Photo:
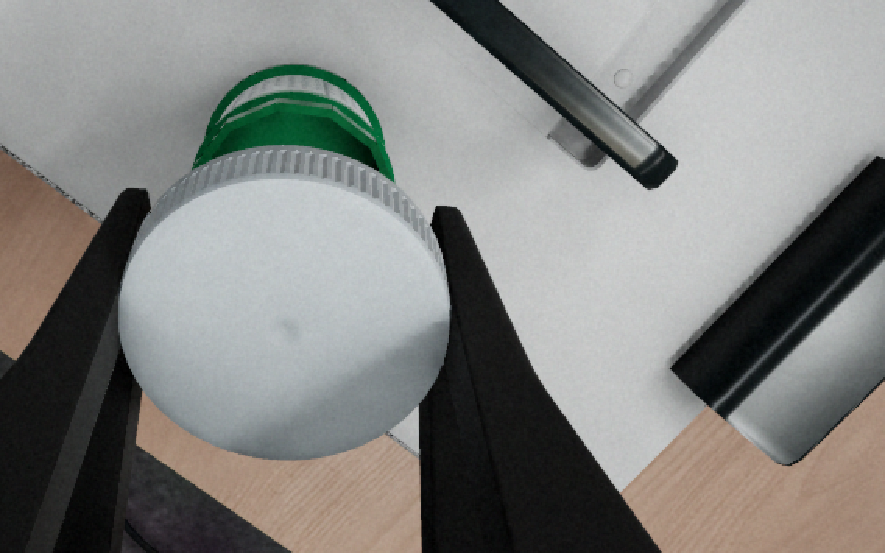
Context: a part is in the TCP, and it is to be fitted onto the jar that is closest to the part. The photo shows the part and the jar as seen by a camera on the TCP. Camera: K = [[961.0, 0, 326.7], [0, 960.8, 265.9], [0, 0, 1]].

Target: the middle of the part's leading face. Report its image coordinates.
[287, 293]
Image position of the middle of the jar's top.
[292, 208]
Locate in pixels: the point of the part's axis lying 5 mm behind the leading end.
[285, 313]
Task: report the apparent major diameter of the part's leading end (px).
318 px
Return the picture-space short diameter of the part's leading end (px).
274 px
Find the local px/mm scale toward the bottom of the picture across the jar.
5.8
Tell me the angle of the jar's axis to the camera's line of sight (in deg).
13°
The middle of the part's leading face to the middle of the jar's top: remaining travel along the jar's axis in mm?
Can't tell exactly when looking along the axis: about 32 to 49 mm. A look from the side would settle it.
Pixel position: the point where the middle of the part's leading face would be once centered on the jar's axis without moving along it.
[289, 277]
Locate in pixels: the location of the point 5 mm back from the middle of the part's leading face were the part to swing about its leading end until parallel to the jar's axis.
[286, 306]
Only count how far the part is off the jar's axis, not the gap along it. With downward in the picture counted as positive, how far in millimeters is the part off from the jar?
+2 mm
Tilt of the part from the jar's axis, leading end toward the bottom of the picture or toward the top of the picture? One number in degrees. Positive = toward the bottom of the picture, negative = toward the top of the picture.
-12
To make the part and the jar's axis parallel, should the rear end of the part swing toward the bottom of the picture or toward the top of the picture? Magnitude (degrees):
Up, 12°
